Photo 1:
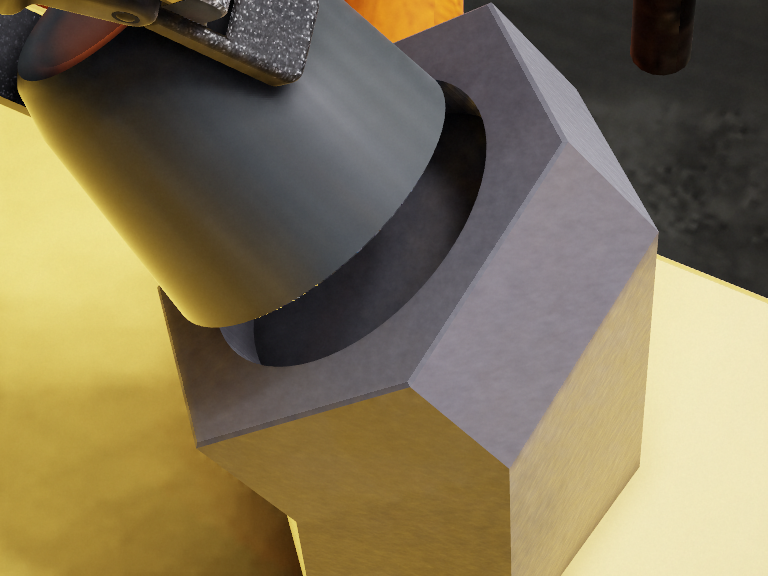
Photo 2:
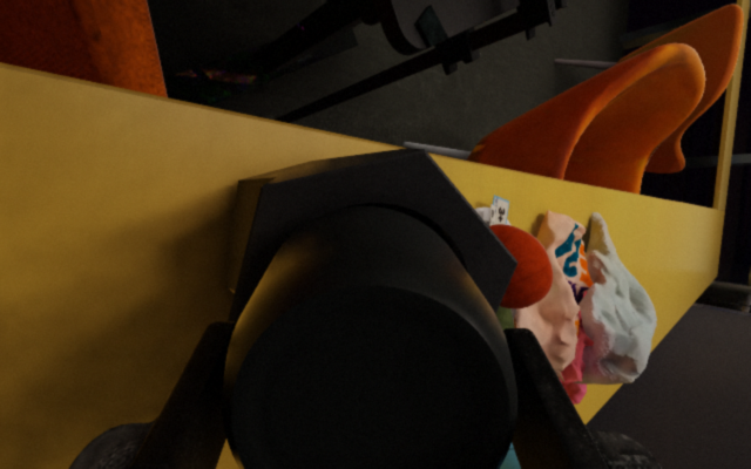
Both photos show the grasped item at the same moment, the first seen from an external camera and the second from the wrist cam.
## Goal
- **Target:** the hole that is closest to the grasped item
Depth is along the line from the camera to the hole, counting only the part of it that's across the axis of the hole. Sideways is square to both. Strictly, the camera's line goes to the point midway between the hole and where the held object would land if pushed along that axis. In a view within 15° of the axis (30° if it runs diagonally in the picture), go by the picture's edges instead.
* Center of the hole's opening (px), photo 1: (345, 218)
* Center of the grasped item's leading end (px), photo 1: (309, 198)
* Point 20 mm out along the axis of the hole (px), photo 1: (289, 169)
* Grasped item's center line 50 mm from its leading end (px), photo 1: (166, 47)
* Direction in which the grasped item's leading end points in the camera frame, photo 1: [0.62, 0.65, 0.45]
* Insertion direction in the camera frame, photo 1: [0.62, 0.54, 0.57]
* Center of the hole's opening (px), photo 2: (374, 297)
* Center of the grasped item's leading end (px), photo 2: (366, 307)
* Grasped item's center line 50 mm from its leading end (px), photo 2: (367, 369)
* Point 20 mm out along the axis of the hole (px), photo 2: (380, 321)
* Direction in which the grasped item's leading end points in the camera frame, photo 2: [-0.03, -0.11, 0.99]
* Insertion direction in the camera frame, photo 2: [-0.10, -0.25, 0.96]
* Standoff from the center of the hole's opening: 8.8 mm
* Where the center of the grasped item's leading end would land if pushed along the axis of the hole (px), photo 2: (364, 297)
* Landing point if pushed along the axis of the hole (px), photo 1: (333, 219)
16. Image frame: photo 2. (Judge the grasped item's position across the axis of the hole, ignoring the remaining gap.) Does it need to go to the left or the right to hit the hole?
right
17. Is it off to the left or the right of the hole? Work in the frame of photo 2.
left
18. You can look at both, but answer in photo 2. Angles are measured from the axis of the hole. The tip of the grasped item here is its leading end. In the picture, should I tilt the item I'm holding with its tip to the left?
Yes
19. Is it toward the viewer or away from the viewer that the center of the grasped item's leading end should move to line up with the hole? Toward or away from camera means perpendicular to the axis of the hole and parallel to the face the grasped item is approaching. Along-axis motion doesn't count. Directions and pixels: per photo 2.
Away
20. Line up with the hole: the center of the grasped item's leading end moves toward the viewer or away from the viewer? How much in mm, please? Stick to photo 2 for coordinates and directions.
Away, 0.9 mm
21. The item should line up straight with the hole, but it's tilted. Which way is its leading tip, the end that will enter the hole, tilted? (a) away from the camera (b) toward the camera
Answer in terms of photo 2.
a
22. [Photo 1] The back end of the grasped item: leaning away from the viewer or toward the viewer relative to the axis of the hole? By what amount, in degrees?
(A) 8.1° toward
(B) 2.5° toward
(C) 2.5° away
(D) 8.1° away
D
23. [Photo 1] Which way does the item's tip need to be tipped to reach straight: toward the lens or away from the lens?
Away from the lens, by 8.1°.
